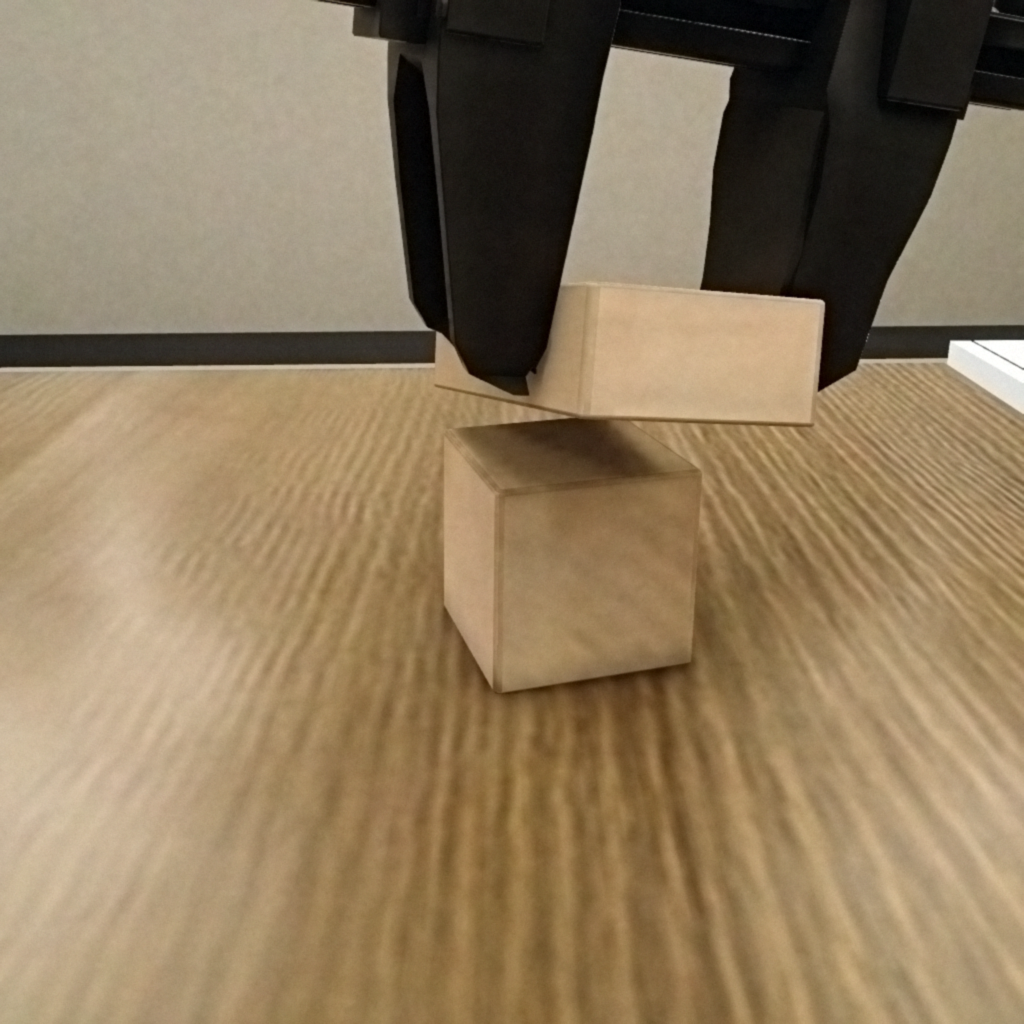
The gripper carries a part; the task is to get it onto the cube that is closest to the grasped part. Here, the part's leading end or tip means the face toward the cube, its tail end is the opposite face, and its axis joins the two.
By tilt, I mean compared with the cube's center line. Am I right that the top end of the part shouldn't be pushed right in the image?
Yes
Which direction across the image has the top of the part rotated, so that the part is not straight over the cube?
Right
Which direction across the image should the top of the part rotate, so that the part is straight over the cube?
Left
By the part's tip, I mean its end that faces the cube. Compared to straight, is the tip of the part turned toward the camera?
Yes
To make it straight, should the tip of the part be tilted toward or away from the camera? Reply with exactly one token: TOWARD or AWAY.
AWAY
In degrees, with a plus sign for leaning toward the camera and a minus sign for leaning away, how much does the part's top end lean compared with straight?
-12°
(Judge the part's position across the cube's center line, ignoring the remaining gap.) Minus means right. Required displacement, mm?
3.9 mm
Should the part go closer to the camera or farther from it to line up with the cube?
Farther
